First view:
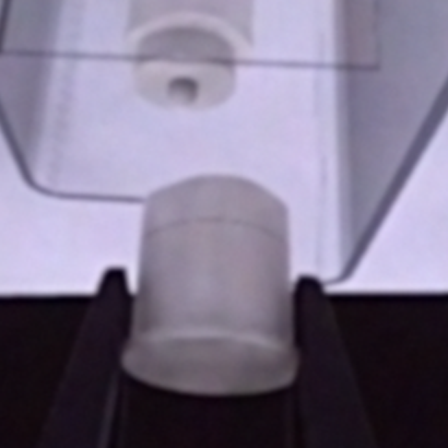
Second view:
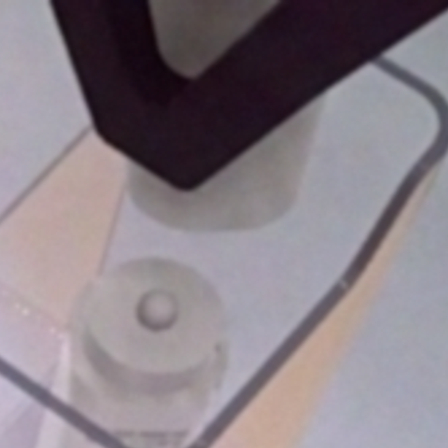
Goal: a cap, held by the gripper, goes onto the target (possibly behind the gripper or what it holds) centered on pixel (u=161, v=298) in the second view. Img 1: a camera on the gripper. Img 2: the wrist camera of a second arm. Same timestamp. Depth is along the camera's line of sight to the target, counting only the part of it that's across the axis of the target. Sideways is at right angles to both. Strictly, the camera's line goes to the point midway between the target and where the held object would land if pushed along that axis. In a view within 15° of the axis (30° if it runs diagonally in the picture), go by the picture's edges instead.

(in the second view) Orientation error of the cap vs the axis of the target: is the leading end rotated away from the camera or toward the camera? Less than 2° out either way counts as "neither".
Toward
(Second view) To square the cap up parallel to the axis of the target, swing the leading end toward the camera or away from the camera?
Away
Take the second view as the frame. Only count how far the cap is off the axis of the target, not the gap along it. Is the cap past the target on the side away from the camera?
Yes
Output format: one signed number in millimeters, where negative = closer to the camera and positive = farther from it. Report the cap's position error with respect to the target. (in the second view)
7.0
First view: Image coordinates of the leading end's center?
(215, 212)
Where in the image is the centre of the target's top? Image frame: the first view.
(182, 103)
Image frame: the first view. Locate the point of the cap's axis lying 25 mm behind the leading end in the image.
(211, 360)
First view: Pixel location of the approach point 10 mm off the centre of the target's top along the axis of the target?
(178, 153)
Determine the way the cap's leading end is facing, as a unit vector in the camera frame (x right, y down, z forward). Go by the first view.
[0.07, -0.85, 0.53]
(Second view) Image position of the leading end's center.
(212, 163)
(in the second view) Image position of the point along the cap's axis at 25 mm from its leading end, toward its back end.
(238, 20)
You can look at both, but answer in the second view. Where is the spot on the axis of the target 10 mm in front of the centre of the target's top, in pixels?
(175, 256)
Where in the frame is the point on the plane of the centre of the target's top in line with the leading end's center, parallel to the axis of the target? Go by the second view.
(179, 259)
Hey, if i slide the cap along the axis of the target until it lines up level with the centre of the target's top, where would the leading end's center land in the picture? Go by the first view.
(220, 99)
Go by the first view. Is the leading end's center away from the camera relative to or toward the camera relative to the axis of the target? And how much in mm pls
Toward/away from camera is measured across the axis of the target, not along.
Toward, 2.0 mm
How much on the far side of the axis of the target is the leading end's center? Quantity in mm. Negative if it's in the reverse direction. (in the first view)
-2.0
